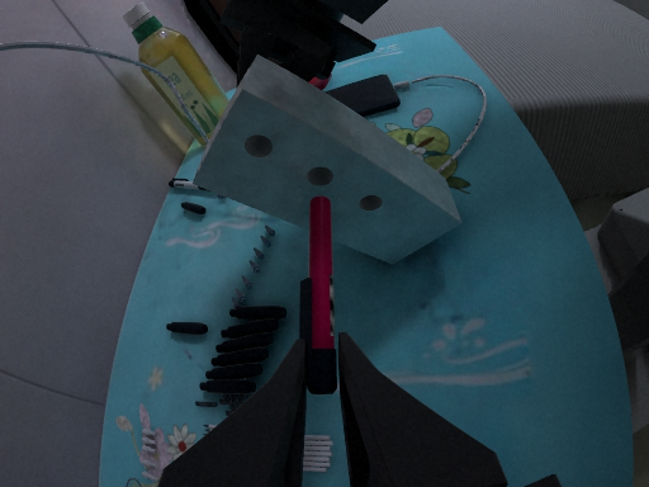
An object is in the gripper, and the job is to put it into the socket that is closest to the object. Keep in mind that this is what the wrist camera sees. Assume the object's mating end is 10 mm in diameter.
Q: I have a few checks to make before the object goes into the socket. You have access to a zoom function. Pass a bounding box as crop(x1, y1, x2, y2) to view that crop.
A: crop(250, 120, 400, 270)
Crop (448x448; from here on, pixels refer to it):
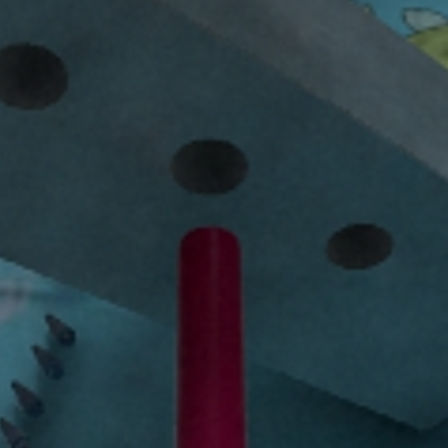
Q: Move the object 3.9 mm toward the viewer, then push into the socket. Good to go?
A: Not yet. Swing the object's back end 7° toward the viewer, pivoting on its leading end. Then make that move, and slide it straight in.
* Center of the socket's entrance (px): (209, 167)
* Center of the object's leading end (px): (209, 243)
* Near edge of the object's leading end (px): (209, 224)
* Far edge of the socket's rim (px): (209, 195)
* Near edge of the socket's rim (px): (208, 138)
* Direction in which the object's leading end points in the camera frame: [-0.01, -0.89, 0.45]
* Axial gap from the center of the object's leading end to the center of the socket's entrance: 13.0 mm
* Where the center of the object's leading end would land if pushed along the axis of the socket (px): (208, 184)
